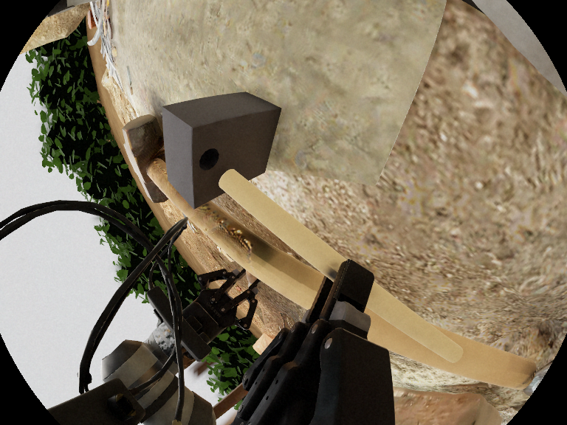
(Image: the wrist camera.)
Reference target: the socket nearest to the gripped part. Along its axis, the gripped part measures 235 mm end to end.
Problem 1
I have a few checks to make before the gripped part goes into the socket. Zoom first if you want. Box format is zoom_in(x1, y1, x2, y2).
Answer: zoom_in(180, 120, 290, 230)
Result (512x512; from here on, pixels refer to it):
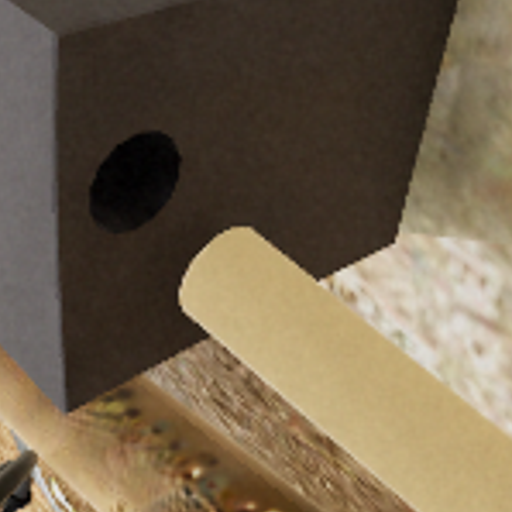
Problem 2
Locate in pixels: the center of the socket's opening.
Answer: (135, 183)
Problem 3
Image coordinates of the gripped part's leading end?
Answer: (209, 263)
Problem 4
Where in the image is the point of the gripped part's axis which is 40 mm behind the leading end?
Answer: (445, 451)
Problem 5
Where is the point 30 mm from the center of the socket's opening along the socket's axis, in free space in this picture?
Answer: (281, 302)
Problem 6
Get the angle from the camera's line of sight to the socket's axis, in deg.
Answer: 48°
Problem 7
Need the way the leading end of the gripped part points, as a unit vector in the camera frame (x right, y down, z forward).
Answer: [-0.78, -0.62, 0.07]
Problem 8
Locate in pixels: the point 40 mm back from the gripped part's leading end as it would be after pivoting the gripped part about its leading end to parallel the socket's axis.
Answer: (429, 444)
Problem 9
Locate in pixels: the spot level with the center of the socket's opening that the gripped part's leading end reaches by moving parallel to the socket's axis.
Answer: (151, 214)
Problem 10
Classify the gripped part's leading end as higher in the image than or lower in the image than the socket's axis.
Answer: lower
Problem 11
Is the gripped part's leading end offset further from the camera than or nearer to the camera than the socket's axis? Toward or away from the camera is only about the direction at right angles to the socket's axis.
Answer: further
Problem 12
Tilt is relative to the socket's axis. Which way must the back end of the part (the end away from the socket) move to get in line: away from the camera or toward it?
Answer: Toward it
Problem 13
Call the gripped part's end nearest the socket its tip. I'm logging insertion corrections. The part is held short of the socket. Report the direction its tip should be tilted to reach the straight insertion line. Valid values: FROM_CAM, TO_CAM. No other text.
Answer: FROM_CAM
